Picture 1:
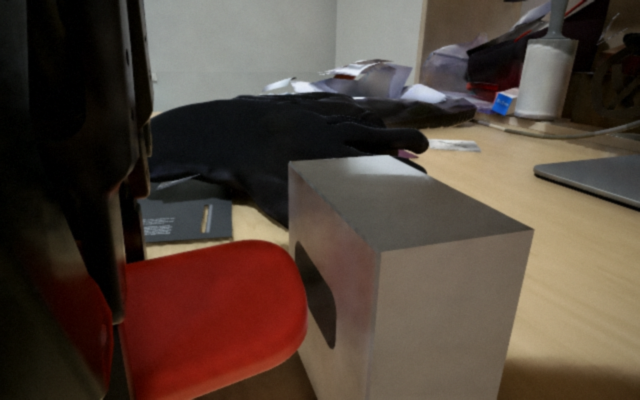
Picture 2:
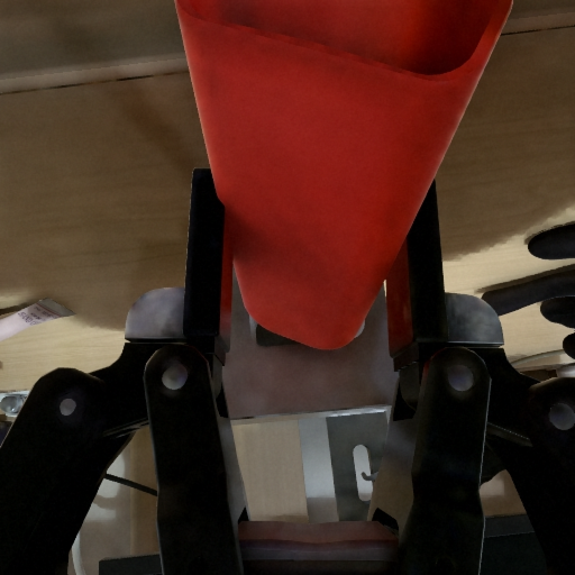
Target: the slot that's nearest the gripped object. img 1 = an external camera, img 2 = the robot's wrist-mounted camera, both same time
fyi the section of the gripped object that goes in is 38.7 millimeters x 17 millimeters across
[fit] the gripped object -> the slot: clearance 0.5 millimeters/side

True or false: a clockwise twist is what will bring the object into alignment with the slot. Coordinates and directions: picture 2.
False

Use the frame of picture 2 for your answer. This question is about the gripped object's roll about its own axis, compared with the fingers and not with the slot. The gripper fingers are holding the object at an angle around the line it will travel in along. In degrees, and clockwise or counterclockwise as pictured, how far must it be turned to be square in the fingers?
21 degrees, counterclockwise

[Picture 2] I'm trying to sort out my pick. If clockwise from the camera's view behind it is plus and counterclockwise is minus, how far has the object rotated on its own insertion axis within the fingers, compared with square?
21°

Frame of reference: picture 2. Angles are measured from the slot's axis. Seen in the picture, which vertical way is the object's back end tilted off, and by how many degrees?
Up, 9°

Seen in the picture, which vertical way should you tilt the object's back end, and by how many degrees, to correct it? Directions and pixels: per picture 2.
Down, 9°

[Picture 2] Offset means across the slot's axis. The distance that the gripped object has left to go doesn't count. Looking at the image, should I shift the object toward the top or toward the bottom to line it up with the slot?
Shift it toward the top of the image.

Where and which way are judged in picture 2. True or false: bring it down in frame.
False

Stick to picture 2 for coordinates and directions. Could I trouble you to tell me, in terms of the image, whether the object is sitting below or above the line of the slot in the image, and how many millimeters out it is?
Below, 3.2 mm

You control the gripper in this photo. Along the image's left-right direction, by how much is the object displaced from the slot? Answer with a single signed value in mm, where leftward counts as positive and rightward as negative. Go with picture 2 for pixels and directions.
+2.2 mm
